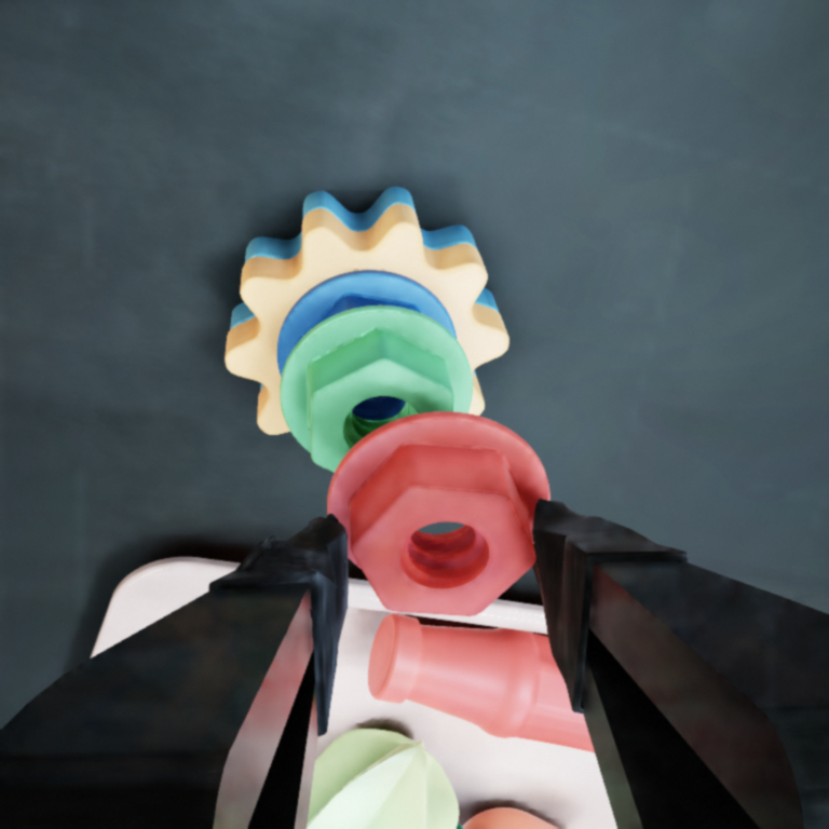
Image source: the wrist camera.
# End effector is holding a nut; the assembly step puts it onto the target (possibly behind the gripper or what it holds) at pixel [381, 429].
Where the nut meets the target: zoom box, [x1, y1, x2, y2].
[250, 310, 660, 720]
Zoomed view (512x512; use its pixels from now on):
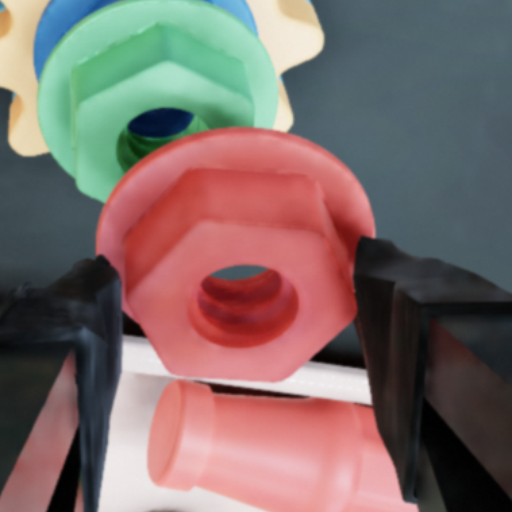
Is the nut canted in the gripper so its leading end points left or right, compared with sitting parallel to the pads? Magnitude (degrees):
1° left
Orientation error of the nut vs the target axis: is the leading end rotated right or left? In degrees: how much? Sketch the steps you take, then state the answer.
Leading end at [235, 238]
10 mm back along its center line: [241, 292]
If it were straight, that would be at [245, 291]
The difference has a component of 4.1 px left
At about 8.51 px/mm, that's 4.1 / 8.51 = 0.5 mm
Its back end leans asin(0.5 / 10) = 3° that way, so its leading end points right
So: 3° right
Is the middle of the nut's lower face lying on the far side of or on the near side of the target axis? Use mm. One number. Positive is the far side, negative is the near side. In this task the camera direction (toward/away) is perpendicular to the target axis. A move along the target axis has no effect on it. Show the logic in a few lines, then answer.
Leading end at [235, 238], target at [163, 148]
Gap along the axis ≈ 17.7 mm
Pushed straight on, it lands at [219, 157]
Its miss has a component of 17.8 px to the far side
Scale that way ≈ 6.04 px/mm
Offset = 17.8 / 6.04 = 2.9 mm
So: 2.9
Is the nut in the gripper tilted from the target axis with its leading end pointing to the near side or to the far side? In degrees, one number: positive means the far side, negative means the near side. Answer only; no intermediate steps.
0
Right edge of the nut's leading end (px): [372, 220]
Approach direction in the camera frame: [-0.10, -0.55, 0.83]
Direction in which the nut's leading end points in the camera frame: [-0.05, -0.56, 0.83]
